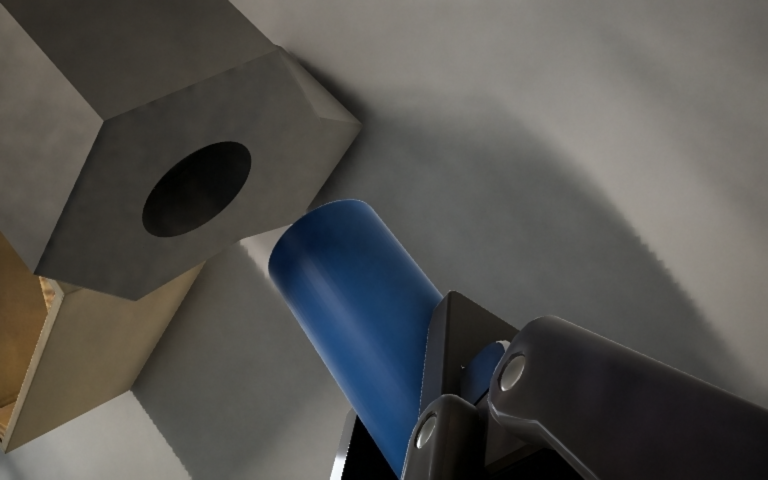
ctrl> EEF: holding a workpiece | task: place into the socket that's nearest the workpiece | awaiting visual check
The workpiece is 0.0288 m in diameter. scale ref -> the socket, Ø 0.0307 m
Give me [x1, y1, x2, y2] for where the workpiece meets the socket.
[50, 0, 500, 450]
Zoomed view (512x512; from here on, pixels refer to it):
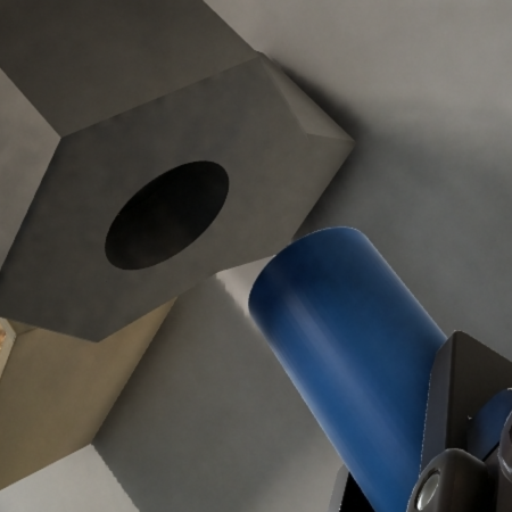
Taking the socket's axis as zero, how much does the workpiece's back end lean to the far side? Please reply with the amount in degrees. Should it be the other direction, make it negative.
-12
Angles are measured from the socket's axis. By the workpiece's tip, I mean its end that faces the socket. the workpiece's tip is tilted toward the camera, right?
no
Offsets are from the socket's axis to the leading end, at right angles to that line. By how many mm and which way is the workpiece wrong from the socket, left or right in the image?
13 mm right
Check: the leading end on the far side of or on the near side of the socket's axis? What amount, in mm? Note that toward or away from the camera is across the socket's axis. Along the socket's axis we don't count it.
3 mm to the far side
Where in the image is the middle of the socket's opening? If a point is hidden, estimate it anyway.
(170,217)
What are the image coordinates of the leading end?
(308,276)
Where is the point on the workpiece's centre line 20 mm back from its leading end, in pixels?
(360,347)
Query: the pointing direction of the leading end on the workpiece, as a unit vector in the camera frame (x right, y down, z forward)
[-0.54, -0.69, 0.48]
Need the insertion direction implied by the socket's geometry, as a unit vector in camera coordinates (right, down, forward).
[-0.67, -0.69, 0.27]
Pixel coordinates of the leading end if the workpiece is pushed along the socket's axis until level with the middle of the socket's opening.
(221,182)
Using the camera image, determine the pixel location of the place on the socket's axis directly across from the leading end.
(257,315)
